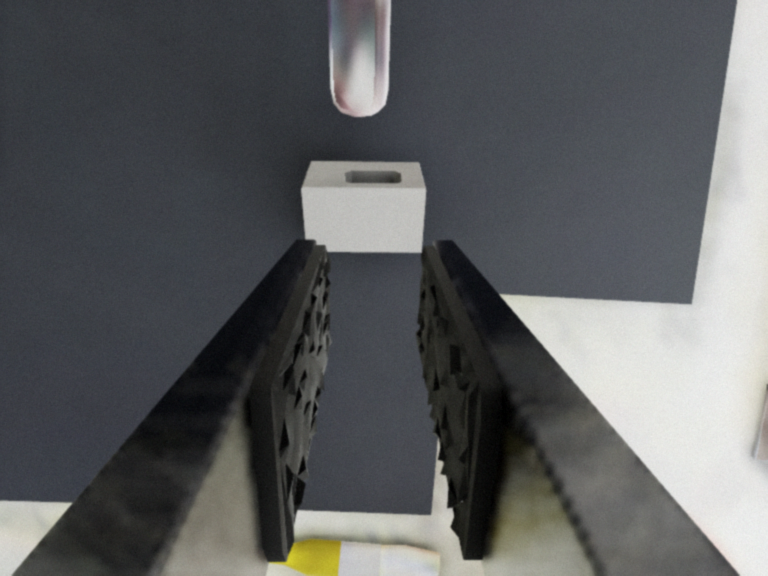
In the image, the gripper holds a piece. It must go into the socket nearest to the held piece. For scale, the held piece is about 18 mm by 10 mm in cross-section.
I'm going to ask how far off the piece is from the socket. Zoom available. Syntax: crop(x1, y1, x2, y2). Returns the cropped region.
crop(170, 0, 490, 320)
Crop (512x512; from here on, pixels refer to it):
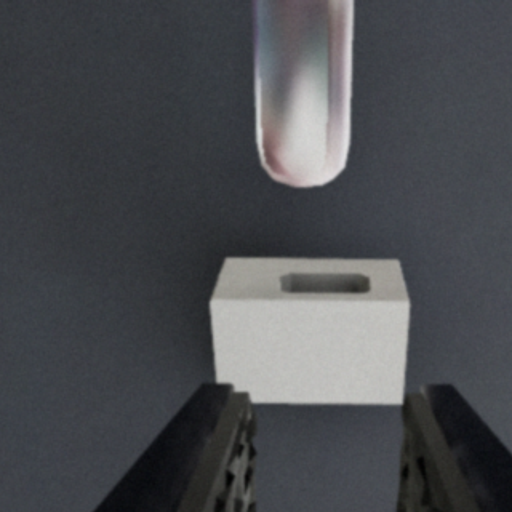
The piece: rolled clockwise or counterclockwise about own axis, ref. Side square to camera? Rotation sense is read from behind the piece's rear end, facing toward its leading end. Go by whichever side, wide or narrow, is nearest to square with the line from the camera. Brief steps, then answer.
Across its leading end, its midline runs from (276, 181) to (330, 186)
Square to the camera, that would run from (274, 183) to (331, 184)
So it's rolled about 22° clockwise
=> clockwise
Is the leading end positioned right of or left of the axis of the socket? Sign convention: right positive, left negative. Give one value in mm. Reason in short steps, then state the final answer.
Leading end at (303, 184), socket at (324, 282)
Gap along the axis ≈ 22.8 mm
Pushed straight in, it lands at (304, 287)
Its miss has a component of 20.6 px left
Scale that way ≈ 4.33 px/mm
Offset = 20.6 / 4.33 = 4.8 mm
=> -4.8
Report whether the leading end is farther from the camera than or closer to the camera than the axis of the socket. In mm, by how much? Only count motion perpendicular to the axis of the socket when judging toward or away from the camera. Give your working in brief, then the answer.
Leading end at (303, 184), socket at (324, 282)
Gap along the axis ≈ 22.8 mm
Pushed straight in, it lands at (304, 287)
Its miss has a component of 4.9 px closer to the camera
Scale that way ≈ 1.53 px/mm
Offset = 4.9 / 1.53 = 3.2 mm
=> closer, 3.2 mm
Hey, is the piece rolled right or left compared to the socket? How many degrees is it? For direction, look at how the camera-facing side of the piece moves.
left, 20°
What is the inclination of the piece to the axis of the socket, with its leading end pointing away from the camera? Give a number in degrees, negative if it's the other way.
-1
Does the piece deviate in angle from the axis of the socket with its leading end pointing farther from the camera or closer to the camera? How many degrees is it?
closer, 1°
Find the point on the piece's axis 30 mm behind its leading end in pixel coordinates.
(302, 18)
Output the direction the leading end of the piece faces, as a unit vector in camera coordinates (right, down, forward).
[-0.03, 0.84, 0.54]
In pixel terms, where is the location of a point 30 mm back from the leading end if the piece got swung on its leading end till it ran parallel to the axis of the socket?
(301, 18)
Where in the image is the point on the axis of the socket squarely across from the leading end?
(325, 180)
